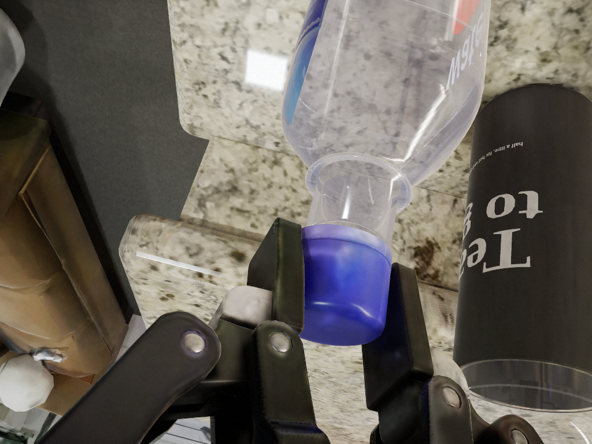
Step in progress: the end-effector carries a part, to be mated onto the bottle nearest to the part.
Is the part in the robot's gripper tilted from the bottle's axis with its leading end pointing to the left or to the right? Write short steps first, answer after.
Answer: Leading end at (338, 251)
20 mm back along its center line: (329, 317)
If it were straight, that would be at (324, 316)
The difference has a component of 5.0 px to the right
At about 3.75 px/mm, that's 5.0 / 3.75 = 1.3 mm
Its rear end leans asin(1.3 / 20) = 4° that way, so its leading end points to the left
=> Left
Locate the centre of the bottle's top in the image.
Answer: (346, 242)
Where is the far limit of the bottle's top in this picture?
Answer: (342, 261)
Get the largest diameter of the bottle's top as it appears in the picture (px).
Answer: 88
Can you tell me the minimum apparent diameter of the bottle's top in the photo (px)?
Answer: 43
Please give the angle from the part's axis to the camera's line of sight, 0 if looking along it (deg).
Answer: 62
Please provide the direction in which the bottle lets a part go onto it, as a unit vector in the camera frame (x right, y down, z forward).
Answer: [0.22, -0.83, 0.51]
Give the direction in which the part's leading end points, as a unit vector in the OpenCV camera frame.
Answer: [0.16, -0.85, 0.51]
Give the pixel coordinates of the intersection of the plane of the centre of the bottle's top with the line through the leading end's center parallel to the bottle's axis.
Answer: (340, 240)
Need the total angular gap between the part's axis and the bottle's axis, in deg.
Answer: 4
